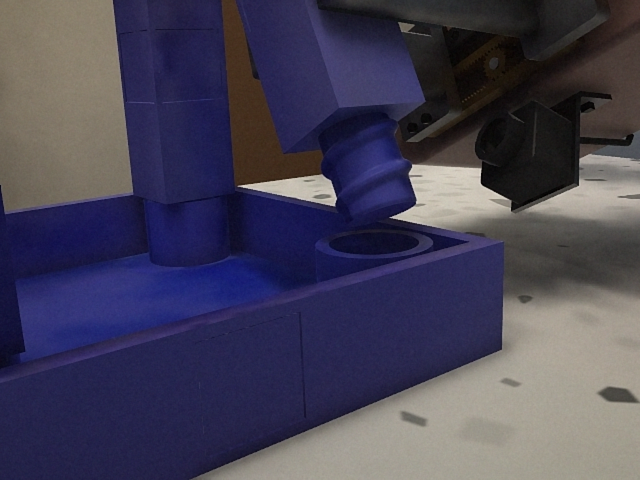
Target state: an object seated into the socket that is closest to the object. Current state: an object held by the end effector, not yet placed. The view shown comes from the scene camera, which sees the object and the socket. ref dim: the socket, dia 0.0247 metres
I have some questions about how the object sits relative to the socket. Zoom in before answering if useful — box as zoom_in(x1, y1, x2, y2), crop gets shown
zoom_in(230, 0, 590, 360)
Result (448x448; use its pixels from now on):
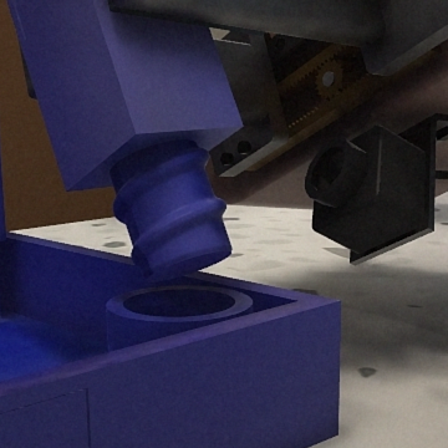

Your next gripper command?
Tilt the object's top 17° right and 22° to the near side, pivoting on its lower end. Move the object 2 mm left and 2 mm to the far side. Then push it straight in.

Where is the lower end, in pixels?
(188, 266)

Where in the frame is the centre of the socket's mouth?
(178, 302)

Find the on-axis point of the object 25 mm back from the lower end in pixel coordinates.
(154, 161)

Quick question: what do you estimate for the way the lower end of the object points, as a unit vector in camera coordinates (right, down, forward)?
[0.30, 0.94, -0.15]

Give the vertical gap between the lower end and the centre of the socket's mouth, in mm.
8

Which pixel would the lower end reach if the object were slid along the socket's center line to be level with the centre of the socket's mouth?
(189, 304)

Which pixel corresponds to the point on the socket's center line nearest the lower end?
(178, 265)

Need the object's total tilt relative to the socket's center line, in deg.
27
